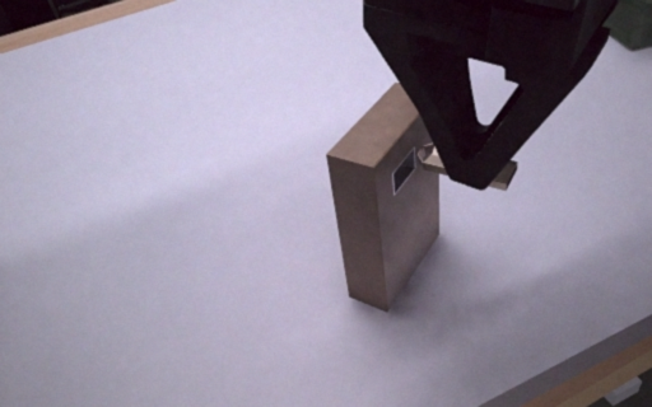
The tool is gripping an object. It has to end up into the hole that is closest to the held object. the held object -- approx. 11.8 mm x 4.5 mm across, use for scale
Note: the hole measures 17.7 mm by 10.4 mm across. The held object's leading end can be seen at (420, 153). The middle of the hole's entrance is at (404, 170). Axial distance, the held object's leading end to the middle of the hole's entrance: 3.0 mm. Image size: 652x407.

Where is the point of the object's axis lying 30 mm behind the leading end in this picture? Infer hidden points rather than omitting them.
(492, 171)
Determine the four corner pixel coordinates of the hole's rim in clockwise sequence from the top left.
(413, 148), (414, 168), (394, 193), (393, 173)
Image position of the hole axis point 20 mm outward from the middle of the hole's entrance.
(451, 183)
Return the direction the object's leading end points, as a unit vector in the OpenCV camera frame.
[-0.83, -0.27, 0.49]
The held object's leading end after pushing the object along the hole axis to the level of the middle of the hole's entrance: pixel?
(413, 152)
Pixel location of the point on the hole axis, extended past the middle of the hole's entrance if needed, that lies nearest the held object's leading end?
(411, 172)
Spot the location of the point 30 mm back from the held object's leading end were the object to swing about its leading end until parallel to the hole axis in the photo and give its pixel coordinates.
(492, 172)
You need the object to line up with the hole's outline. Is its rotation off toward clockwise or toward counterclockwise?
It's off toward counterclockwise.
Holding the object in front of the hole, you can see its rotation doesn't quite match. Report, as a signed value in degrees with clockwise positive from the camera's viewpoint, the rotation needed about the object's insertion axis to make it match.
+11 degrees
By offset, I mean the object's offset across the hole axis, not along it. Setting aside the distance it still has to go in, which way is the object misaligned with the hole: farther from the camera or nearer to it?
Farther
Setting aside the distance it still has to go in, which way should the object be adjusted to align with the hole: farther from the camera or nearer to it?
Nearer
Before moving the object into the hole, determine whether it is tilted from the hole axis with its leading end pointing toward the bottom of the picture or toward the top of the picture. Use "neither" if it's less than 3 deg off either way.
neither
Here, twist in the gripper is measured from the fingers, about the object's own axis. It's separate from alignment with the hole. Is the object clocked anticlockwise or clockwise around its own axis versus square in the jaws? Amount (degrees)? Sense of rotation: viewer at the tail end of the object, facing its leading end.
anticlockwise, 10 deg
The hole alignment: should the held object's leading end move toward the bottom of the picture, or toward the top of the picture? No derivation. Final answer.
down
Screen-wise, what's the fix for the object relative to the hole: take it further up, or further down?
Take it further down on the screen.
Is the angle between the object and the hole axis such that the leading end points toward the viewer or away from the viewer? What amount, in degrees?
away, 1 deg
